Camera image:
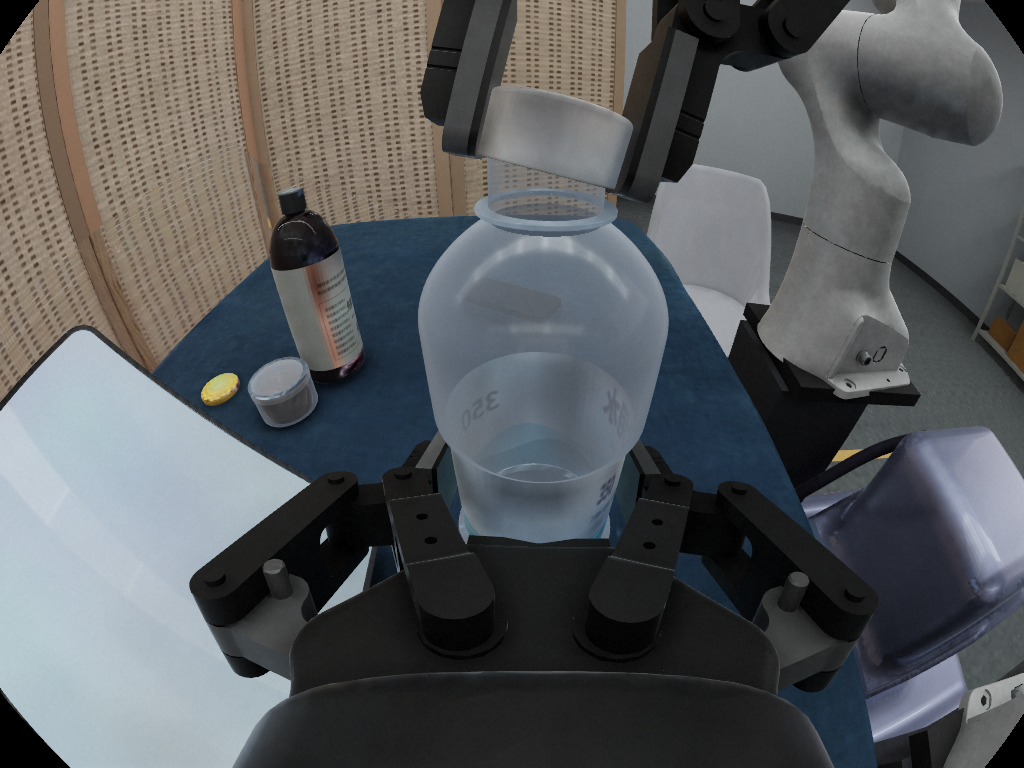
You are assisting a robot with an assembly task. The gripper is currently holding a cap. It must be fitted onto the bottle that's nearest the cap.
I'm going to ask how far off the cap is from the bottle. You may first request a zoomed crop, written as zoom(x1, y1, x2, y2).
zoom(410, 30, 650, 270)
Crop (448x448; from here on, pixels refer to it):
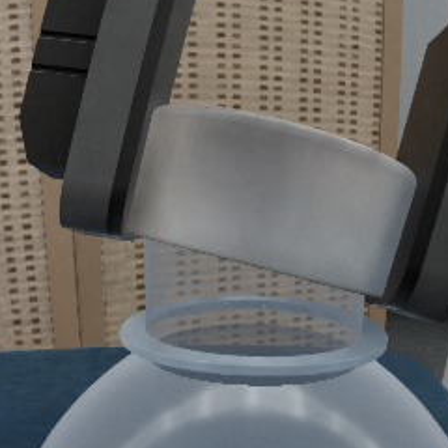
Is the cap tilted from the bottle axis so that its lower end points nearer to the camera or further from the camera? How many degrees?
Nearer, 8°
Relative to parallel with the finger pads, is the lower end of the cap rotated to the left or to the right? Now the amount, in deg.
0°
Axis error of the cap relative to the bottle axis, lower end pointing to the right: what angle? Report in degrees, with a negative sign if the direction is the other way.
-14
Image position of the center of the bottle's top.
(254, 324)
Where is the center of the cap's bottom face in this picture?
(253, 259)
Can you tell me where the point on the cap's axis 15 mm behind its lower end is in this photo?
(287, 137)
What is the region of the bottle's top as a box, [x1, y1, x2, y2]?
[120, 294, 388, 364]
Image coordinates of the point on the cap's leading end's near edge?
(258, 267)
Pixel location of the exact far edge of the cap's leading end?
(250, 254)
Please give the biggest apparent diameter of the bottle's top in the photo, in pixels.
267 px
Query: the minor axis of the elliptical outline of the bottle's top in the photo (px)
70 px
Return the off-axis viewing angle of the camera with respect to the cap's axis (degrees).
88°
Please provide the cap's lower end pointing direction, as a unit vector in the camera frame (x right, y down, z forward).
[-0.23, 0.82, 0.53]
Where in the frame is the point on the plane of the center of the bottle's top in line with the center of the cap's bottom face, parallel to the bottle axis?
(252, 324)
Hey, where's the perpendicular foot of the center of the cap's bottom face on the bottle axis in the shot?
(255, 260)
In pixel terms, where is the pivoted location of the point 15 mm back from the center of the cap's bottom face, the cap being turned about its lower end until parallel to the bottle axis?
(255, 131)
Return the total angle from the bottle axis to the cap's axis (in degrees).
16°
